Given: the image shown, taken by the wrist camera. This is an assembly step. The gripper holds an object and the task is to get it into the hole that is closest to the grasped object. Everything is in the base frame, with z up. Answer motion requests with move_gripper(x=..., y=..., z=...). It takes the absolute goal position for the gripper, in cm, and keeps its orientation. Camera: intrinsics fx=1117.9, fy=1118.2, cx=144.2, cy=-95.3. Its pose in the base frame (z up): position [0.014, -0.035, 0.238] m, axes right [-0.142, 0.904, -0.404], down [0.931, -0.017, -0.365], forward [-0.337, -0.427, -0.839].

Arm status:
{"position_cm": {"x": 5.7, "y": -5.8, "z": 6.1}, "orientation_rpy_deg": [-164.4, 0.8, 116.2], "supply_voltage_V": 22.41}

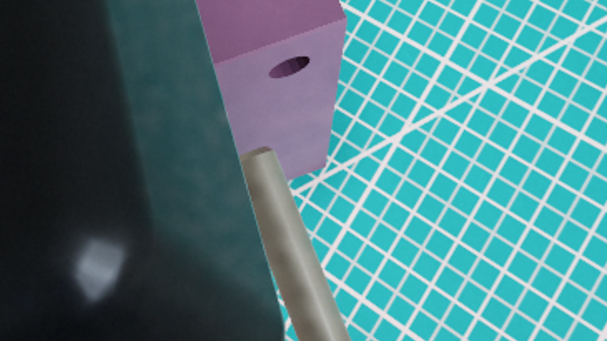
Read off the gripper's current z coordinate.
6.1 cm
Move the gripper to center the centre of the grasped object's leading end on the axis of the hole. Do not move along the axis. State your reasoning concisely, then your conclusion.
Now at {"x": 5.7, "y": -5.8, "z": 6.1}
Move by {"x": -0.3, "y": 0.6, "z": -2.0}
x: 5.7 - 0.3 = 5.4
y: -5.8 + 0.6 = -5.2
z: 6.1 - 2.0 = 4.1
Answer: move_gripper(x=5.4, y=-5.2, z=4.1)
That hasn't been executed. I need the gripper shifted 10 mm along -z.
move_gripper(x=5.7, y=-5.8, z=5.1)
